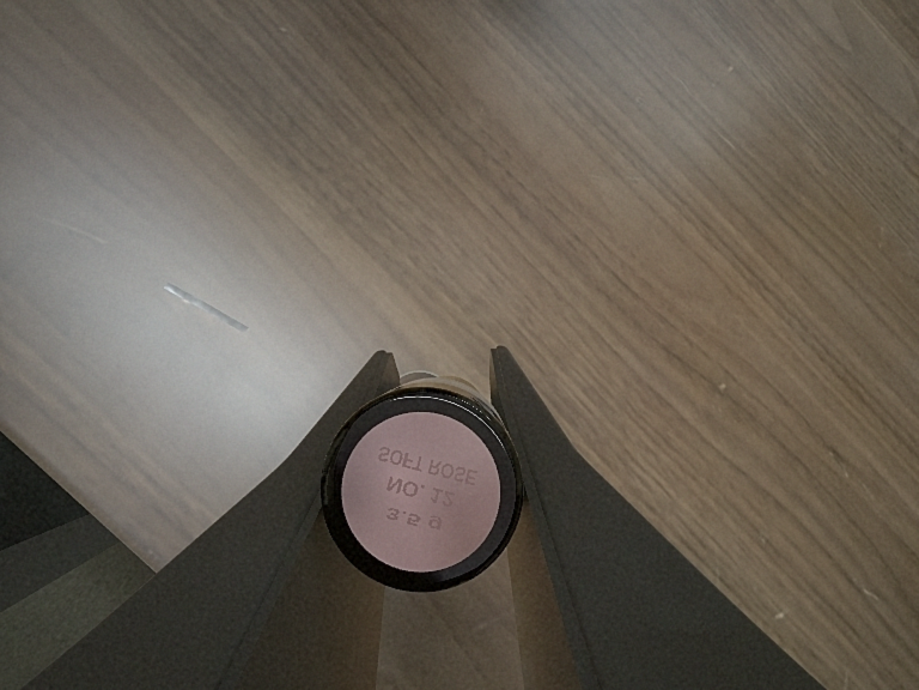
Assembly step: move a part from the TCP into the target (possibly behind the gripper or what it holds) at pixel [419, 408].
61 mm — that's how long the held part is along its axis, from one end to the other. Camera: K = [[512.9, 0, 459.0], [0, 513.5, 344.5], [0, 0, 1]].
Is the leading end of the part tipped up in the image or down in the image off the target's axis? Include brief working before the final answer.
Leading end at (447, 413)
50 mm back along its center line: (429, 466)
If it were straight, that would be at (536, 416)
The difference has a component of 48.7 px down in the image
At about 9.12 px/mm, that's 48.7 / 9.12 = 5.3 mm
Its rear end leans asin(5.3 / 50) = 6° that way, so its leading end points up in the image
Answer: up

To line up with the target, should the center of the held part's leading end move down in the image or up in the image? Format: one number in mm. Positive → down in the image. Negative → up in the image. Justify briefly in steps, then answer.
Leading end at (447, 413), target at (419, 408)
Gap along the axis ≈ 20.7 mm
Pushed straight in, it lands at (430, 413)
Its miss has a component of 4.5 px down in the image
Scale that way ≈ 4.1 px/mm
Offset = 4.5 / 4.1 = 1.1 mm
Answer: -1.1

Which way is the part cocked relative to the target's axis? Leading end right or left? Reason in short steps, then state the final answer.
Leading end at (447, 413)
50 mm back along its center line: (429, 466)
If it were straight, that would be at (536, 416)
The difference has a component of 103.3 px left
At about 8.64 px/mm, that's 103.3 / 8.64 = 12.0 mm
Its rear end leans asin(12.0 / 50) = 14° that way, so its leading end points right
Answer: right

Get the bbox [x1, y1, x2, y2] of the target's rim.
[383, 372, 455, 445]

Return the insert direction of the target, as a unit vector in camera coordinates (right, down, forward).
[-0.22, 0.12, 0.97]

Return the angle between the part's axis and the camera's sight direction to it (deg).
7 degrees

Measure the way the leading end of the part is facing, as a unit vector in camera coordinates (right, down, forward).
[0.02, 0.02, 1.00]

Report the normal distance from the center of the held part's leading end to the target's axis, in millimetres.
2.9 mm
